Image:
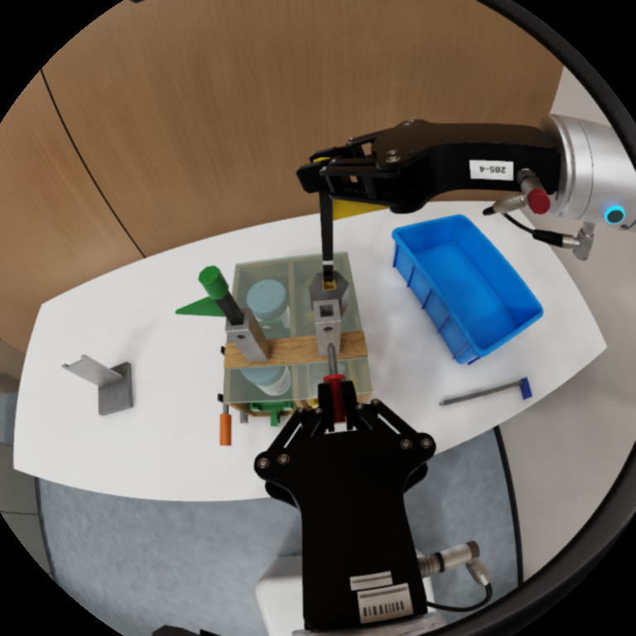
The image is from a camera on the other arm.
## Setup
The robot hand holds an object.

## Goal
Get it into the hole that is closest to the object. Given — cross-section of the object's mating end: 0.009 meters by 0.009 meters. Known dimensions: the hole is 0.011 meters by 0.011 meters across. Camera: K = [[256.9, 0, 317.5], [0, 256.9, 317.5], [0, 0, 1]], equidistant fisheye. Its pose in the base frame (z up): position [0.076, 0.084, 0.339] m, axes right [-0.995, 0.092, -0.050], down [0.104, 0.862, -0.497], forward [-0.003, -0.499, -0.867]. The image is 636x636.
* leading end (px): (328, 279)
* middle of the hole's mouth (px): (329, 284)
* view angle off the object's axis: 39 degrees
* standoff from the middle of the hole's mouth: 1 mm
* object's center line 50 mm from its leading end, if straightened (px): (327, 241)
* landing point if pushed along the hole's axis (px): (328, 279)
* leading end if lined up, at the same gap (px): (329, 284)

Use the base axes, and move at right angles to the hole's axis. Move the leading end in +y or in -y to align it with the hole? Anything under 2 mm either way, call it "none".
+y

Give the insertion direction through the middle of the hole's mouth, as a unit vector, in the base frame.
[0.00, 0.00, -1.00]

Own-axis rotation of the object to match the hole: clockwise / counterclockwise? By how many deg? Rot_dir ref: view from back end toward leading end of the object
Hard to tell from this view: probably between 19 degrees clockwise and 12 degrees counterclockwise. I'd look again from closer, or from another side.

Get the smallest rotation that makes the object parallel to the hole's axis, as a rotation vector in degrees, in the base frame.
[-1, 0, 0]

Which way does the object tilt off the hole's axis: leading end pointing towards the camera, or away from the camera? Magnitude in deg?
towards, 1 degree

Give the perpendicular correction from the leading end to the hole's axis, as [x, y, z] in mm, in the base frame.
[0.2, 5.9, 0.0]

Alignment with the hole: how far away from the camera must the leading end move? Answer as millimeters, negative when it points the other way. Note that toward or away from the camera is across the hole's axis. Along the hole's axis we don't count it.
-6
